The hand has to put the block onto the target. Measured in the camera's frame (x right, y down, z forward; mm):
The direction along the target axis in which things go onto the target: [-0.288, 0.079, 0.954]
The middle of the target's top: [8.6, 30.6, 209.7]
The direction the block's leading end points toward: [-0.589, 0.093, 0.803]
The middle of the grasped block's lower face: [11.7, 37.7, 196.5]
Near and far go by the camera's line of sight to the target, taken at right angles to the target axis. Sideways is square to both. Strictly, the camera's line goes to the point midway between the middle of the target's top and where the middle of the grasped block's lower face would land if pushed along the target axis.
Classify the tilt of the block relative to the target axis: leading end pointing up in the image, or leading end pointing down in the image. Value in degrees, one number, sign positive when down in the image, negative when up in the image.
+6
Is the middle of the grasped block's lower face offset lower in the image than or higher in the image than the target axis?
Lower
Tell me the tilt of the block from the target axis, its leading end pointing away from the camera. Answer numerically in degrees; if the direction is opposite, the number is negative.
-18
